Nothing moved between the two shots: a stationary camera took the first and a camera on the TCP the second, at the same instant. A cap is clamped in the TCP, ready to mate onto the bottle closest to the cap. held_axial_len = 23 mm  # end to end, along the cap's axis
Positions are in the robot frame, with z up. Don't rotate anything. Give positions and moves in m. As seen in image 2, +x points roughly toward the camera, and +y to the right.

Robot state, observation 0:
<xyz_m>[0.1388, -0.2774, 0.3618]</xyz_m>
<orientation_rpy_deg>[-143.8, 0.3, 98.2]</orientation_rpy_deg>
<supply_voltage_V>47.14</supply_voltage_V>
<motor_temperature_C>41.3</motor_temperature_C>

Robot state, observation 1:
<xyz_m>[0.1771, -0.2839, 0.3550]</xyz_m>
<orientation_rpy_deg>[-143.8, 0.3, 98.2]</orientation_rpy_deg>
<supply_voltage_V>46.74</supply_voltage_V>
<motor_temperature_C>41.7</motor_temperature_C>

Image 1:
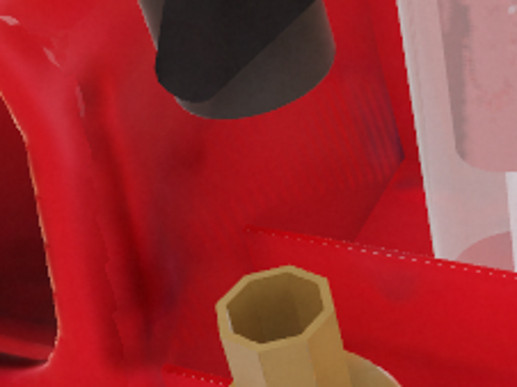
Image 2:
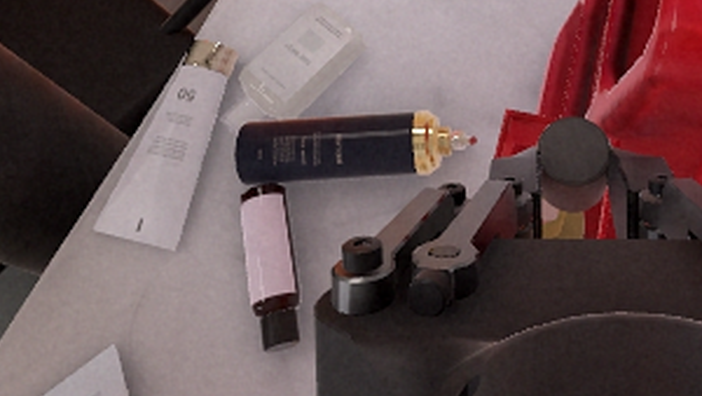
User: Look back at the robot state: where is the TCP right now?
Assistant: [0.1771, -0.2839, 0.3550]
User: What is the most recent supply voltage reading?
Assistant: 46.74 V
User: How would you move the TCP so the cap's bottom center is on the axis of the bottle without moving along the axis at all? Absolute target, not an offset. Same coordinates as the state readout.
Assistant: [0.1772, -0.2938, 0.3550]
